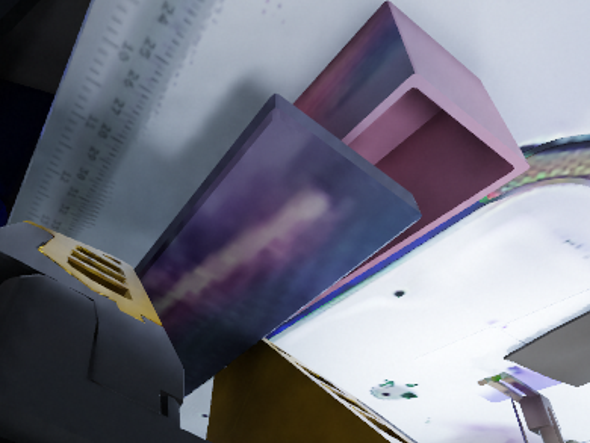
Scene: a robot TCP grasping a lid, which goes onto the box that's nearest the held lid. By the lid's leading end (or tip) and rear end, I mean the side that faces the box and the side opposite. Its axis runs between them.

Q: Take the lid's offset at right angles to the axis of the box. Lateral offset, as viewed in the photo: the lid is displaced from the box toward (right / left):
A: Left
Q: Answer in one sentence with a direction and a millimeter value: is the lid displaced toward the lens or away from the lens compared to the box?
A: It is displaced 4.2 mm away from the lens.
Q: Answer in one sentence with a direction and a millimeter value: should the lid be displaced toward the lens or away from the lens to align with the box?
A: It should be displaced 4.2 mm toward the lens.
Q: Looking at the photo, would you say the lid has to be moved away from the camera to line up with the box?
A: No
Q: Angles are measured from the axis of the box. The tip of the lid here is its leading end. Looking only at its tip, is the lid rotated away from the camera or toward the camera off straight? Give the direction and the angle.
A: Away from the camera, 8°
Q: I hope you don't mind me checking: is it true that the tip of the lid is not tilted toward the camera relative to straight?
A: Yes
